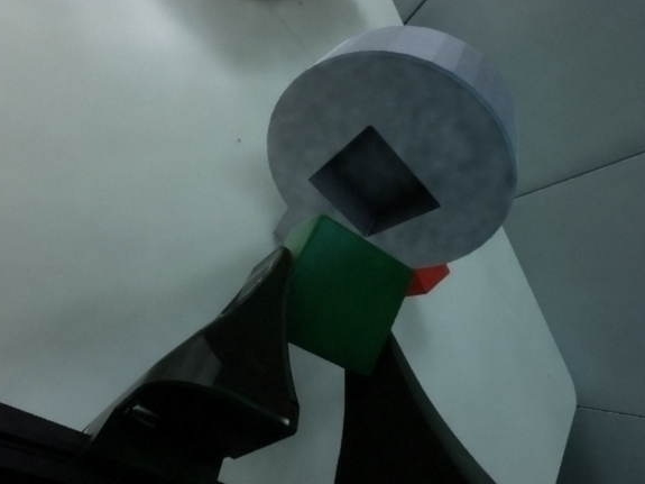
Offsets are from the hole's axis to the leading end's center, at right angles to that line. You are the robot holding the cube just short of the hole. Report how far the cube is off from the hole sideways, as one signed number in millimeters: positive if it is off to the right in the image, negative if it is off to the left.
+4 mm
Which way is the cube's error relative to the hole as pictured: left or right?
Right
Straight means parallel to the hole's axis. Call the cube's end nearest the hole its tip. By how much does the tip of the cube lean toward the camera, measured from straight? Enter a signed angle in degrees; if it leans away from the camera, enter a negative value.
22°
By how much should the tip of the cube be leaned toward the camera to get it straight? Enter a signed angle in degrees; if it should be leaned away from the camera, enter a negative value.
-22°
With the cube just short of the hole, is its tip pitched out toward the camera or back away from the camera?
Out toward the camera
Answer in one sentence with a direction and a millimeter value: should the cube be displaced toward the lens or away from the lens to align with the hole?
It should be displaced 9 mm toward the lens.
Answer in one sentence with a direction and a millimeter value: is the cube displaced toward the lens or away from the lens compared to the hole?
It is displaced 9 mm away from the lens.
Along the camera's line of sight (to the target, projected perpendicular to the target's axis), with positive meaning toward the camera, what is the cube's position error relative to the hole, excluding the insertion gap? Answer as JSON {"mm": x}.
{"mm": -9}
